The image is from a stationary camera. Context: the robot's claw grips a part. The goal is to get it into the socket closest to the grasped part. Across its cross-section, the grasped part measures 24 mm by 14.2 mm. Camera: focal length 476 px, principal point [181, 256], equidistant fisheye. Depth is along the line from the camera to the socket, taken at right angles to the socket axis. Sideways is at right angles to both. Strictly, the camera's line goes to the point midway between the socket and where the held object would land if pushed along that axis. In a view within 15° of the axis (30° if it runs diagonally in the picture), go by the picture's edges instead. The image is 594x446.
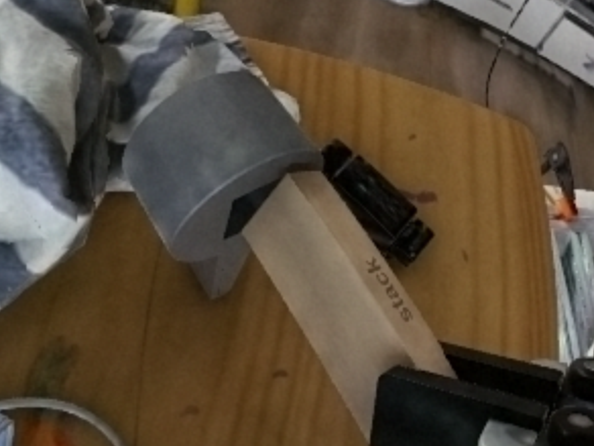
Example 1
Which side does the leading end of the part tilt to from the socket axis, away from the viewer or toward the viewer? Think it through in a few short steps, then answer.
If it were straight, the part would be seen about 72° from end-on
It's seen about 68° from end-on
Its back end leans 72 - 68 = 4° toward the viewer, so its leading end points away from the viewer
Answer: Away
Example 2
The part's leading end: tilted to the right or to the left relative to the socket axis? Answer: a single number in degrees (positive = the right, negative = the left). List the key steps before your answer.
Leading end at [279, 200]
50 mm back along its center line: [383, 360]
If it were straight, that would be at [383, 360]
The difference has a component of 0.2 px to the left
At about 4.01 px/mm, that's 0.2 / 4.01 = 0.0 mm
Its back end leans asin(0.0 / 50) = 0° that way
Answer: 0
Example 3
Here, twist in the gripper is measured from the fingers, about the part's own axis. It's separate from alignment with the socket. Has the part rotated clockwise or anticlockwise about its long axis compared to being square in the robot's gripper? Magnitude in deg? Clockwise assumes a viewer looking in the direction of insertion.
1° anticlockwise
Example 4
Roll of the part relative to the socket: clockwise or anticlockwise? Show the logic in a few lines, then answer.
Across its leading end, its midline runs from [257, 227] to [304, 170]
Matched to the socket, that would run from [272, 222] to [288, 175]
So it's rolled about 27° clockwise
Answer: Clockwise
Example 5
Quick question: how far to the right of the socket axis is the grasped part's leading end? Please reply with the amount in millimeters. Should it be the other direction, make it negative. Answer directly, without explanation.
8.3
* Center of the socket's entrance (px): [250, 210]
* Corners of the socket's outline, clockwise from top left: [233, 199], [282, 177], [264, 220], [222, 240]
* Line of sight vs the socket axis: 71°
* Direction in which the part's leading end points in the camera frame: [-0.45, -0.81, 0.38]
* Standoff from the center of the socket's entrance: 3.2 mm
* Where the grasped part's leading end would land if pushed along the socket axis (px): [273, 191]
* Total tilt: 4°
